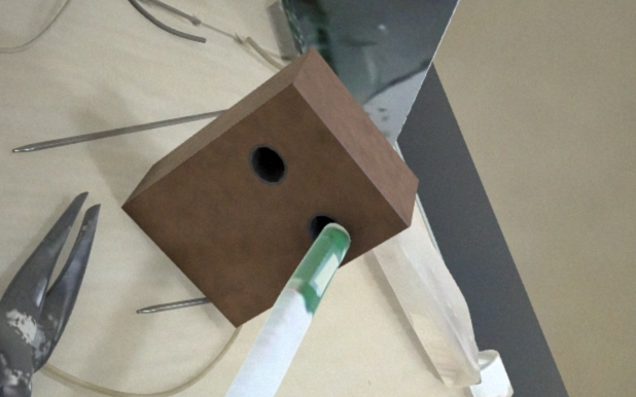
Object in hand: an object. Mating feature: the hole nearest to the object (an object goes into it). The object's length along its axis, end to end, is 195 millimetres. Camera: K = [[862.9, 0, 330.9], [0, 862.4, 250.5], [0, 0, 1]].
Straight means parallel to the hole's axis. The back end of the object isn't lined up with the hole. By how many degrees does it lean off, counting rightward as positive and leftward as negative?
-7.9°

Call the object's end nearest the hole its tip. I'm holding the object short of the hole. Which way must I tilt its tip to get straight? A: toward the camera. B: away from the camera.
B

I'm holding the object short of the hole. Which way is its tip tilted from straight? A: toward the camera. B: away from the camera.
A

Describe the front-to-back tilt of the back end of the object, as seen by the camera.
Leaning away from the camera

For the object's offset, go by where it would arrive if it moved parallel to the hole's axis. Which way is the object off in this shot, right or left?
It's off to the right.

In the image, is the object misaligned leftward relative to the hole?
No

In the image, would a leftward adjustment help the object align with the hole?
Yes
